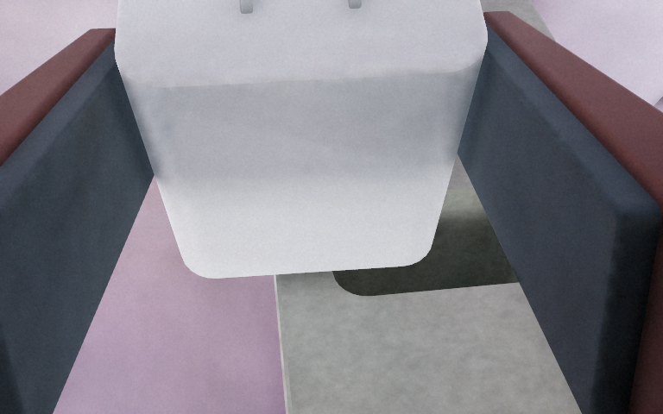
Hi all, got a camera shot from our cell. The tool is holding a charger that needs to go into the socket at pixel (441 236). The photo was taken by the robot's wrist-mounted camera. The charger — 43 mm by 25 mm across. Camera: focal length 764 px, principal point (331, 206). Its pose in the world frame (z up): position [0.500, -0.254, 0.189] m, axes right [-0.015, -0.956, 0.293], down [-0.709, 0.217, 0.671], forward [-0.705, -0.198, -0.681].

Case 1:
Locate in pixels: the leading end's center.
(305, 211)

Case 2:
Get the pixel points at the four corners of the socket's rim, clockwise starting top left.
(320, 199), (530, 182), (573, 277), (337, 299)

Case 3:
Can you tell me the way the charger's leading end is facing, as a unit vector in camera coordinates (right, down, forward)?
[-0.02, 0.51, 0.86]

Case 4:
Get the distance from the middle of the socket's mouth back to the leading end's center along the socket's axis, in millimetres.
12.6

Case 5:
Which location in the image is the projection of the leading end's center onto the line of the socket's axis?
(448, 188)

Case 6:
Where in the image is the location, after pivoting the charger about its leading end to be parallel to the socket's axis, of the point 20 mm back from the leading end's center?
(303, 121)

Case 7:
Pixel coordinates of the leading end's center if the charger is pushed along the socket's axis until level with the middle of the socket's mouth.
(306, 258)

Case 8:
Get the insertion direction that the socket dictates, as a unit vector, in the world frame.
[-1.00, 0.02, 0.00]

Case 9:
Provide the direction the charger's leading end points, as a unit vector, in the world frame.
[-0.97, -0.04, -0.25]

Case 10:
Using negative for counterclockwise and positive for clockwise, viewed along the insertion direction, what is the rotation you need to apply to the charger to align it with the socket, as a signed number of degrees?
-2°

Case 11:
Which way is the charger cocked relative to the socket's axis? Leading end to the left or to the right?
left

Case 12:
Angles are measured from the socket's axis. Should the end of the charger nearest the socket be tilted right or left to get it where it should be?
right

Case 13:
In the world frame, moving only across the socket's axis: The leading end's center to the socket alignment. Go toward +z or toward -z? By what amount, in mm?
2.0 mm +z

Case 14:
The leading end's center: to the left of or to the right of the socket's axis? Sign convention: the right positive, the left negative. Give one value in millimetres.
-25.2

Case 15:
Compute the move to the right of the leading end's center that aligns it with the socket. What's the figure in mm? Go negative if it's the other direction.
+25.2

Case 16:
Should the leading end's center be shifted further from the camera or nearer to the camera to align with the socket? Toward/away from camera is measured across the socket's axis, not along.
further

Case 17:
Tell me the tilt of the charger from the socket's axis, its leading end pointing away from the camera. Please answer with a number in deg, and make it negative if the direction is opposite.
+15

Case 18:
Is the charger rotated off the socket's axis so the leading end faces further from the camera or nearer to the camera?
further

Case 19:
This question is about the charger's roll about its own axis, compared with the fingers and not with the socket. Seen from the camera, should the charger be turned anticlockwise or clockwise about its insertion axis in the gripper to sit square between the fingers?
Clockwise

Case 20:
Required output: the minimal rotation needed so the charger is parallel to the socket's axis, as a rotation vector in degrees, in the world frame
[0, 14, -4]

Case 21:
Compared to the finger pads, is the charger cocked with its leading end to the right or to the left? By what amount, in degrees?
2° left

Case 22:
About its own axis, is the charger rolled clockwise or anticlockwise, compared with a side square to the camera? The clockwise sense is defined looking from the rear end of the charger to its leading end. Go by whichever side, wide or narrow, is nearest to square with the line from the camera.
anticlockwise
